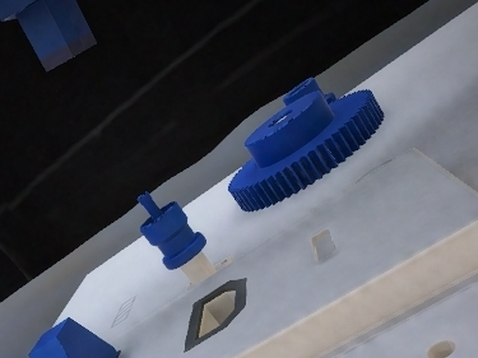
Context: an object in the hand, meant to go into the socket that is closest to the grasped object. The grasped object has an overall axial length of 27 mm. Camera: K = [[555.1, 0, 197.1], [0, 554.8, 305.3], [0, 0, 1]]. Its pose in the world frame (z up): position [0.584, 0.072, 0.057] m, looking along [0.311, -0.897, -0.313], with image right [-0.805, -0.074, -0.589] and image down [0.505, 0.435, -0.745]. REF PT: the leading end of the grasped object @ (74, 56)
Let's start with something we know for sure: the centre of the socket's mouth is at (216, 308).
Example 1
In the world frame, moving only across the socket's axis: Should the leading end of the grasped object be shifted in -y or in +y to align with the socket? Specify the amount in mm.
+y, 6 mm
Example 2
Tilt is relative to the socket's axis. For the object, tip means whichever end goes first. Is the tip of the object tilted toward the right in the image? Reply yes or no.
no
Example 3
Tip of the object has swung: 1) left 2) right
1
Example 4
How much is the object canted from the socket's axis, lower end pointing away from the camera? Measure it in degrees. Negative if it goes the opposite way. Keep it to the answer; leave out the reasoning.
9
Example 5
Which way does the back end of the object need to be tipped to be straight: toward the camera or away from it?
The back end needs to be tipped away from the camera.
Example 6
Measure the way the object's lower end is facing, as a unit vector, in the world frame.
[0.19, -0.10, -0.98]
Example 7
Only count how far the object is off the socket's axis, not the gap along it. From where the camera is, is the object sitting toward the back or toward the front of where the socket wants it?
back
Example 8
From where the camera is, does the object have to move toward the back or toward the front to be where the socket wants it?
front
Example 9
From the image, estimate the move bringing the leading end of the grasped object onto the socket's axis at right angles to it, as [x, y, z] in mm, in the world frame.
[6.9, 5.8, 0.0]
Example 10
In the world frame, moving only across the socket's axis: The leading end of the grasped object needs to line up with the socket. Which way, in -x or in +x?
+x
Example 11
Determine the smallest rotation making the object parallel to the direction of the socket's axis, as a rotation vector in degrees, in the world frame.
[6, 11, 0]
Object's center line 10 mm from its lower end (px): (46, 4)
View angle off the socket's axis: 70°
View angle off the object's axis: 89°
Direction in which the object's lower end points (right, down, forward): [0.43, 0.78, 0.46]
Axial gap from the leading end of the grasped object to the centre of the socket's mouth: 58 mm
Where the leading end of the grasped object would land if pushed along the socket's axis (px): (242, 282)
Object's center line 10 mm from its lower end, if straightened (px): (39, 10)
